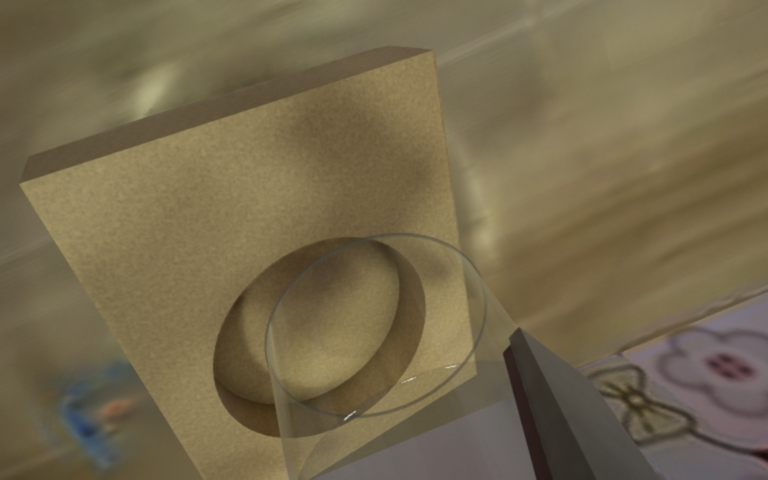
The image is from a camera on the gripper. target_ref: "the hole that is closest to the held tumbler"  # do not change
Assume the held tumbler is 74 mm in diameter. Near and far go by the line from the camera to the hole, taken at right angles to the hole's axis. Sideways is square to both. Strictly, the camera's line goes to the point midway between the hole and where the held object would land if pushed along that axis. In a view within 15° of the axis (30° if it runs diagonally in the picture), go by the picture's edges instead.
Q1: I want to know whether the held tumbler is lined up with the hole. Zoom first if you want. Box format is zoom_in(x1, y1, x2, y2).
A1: zoom_in(130, 0, 580, 450)
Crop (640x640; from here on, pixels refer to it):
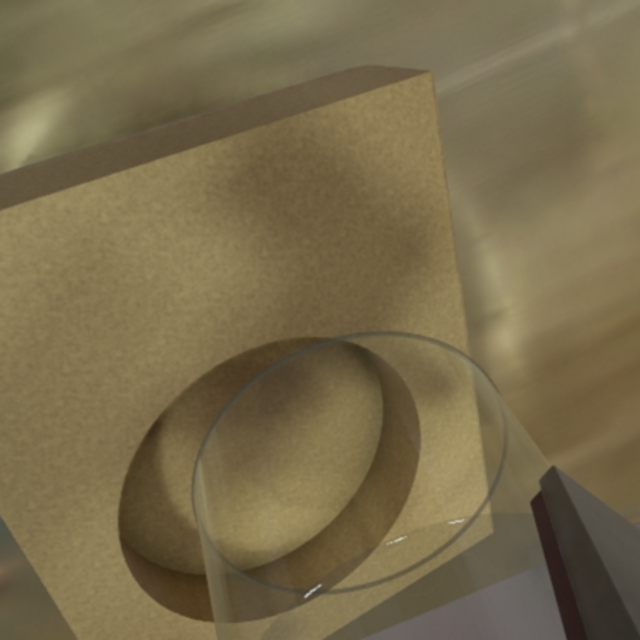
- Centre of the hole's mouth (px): [285, 488]
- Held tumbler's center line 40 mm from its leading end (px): [417, 615]
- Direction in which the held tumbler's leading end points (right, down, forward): [-0.27, -0.47, 0.84]
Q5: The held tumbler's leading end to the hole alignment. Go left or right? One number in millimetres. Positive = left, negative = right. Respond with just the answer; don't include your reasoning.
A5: 14.5
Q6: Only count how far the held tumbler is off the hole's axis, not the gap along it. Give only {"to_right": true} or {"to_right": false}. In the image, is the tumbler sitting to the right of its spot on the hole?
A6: {"to_right": true}
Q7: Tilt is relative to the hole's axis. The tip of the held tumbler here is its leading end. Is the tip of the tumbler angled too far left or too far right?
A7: Too far right
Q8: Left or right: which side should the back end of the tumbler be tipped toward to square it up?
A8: Right
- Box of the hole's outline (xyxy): [119, 337, 420, 623]
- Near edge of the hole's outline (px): [190, 384]
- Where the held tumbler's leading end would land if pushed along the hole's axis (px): [337, 452]
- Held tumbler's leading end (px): [358, 474]
